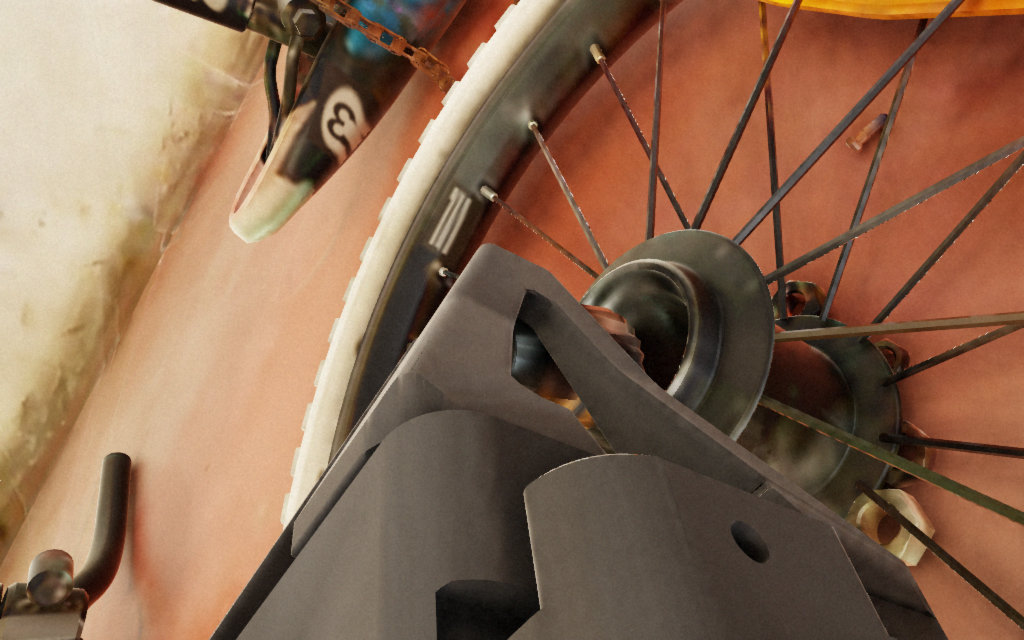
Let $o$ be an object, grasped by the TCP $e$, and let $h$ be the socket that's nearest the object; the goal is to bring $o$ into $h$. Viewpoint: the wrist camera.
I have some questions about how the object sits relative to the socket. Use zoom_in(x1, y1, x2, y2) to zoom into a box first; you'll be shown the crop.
zoom_in(400, 160, 780, 540)
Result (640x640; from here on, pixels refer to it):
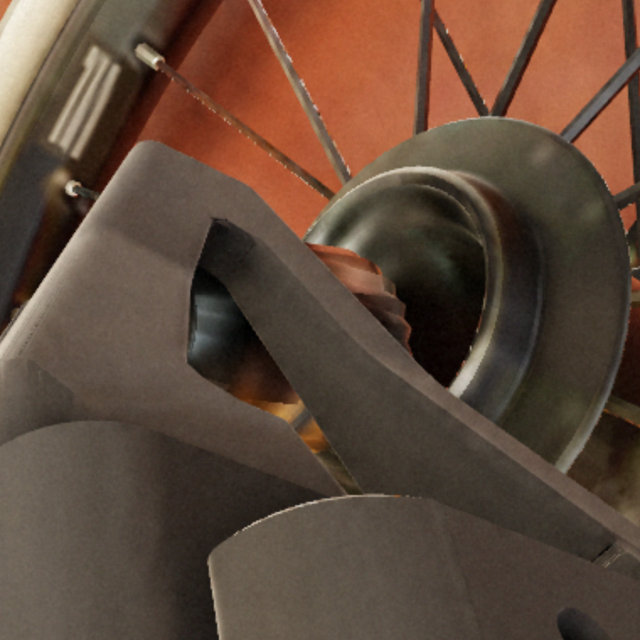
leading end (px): (341, 351)
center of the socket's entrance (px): (368, 310)
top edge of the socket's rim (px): (430, 182)
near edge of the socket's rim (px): (464, 353)
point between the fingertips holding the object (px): (131, 251)
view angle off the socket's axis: 48 degrees
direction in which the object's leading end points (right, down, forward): [0.75, 0.12, 0.65]
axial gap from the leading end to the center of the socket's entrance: 4.1 mm
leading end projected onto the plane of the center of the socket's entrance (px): (365, 362)
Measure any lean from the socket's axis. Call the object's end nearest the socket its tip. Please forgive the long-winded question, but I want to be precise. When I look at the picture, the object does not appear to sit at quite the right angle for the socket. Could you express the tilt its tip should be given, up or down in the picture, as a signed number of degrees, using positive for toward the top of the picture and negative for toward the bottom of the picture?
-12°
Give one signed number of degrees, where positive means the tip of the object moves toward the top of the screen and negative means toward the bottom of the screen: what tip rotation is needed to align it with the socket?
-12
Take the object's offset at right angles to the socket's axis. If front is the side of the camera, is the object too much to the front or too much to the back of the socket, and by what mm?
Too much to the front, 3.5 mm.
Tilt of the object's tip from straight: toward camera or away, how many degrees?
Away, 7°
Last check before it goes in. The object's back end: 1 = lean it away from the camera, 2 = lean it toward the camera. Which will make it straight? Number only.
1
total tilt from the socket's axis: 14 degrees
